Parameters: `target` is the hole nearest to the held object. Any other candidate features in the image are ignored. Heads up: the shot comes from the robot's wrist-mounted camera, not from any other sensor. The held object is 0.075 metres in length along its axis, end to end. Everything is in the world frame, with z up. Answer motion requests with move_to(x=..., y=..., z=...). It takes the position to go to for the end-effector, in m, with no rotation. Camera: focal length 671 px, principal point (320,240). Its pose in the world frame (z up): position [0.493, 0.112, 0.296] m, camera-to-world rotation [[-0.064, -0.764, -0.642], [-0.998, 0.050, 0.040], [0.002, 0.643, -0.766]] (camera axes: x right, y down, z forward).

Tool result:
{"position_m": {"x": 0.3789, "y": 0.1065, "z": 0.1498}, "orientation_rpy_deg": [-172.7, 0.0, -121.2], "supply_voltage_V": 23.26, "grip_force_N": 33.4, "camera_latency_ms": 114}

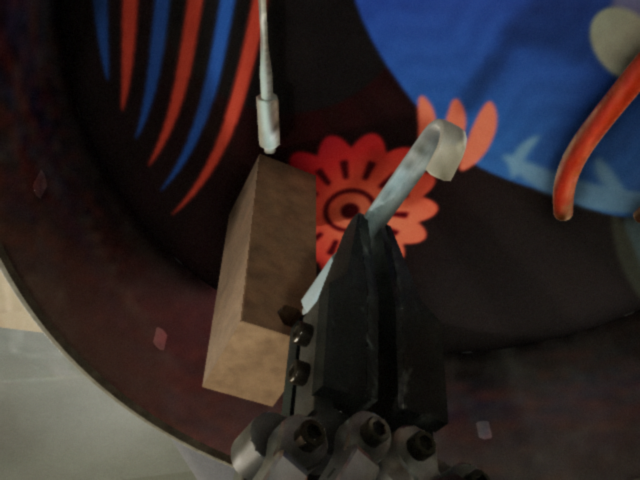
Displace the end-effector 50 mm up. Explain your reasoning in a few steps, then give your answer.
Now at {"x": 0.3789, "y": 0.1065, "z": 0.1498}
Move by {"x": 0.0000, "y": 0.0000, "z": 0.0500}
x: 0.3789 + 0.0000 = 0.3789
y: 0.1065 + 0.0000 = 0.1065
z: 0.1498 + 0.0500 = 0.1998
Answer: move_to(x=0.3789, y=0.1065, z=0.1998)

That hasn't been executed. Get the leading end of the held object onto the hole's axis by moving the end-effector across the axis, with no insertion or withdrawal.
move_to(x=0.3797, y=0.1079, z=0.1438)
